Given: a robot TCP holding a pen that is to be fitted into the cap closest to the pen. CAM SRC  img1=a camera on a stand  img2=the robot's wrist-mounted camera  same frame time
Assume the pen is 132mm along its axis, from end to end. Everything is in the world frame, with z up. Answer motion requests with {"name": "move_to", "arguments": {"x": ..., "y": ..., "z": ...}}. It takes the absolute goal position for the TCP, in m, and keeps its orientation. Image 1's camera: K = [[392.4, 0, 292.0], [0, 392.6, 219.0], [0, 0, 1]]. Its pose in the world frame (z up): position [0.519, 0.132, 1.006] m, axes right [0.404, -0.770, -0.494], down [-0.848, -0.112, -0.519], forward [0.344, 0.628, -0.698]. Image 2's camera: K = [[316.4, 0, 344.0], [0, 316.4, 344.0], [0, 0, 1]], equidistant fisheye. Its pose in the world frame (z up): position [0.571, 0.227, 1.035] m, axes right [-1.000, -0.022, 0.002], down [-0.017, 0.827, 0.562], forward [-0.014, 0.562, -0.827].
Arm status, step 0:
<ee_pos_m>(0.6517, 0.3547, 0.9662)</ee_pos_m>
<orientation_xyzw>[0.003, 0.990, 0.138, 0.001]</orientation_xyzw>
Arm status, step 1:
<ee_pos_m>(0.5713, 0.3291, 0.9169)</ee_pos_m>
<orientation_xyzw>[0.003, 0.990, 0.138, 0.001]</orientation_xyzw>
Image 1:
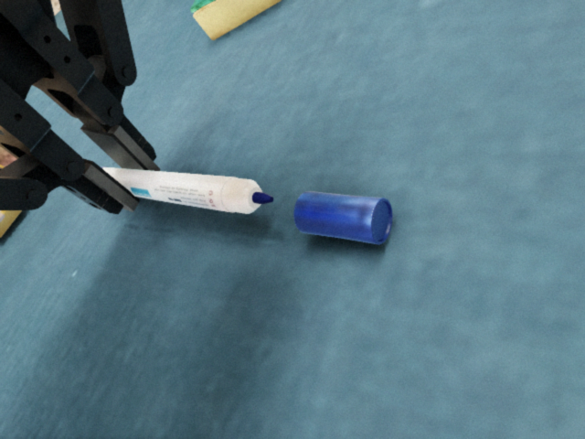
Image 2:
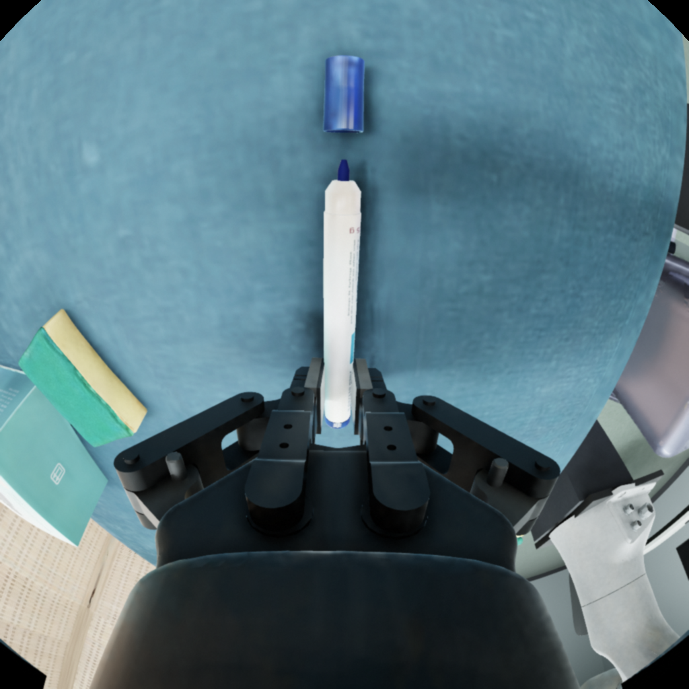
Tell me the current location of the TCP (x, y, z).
(0.5713, 0.3291, 0.9169)

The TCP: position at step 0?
(0.6517, 0.3547, 0.9662)

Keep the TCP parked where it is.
{"name": "move_to", "arguments": {"x": 0.5713, "y": 0.3291, "z": 0.9169}}
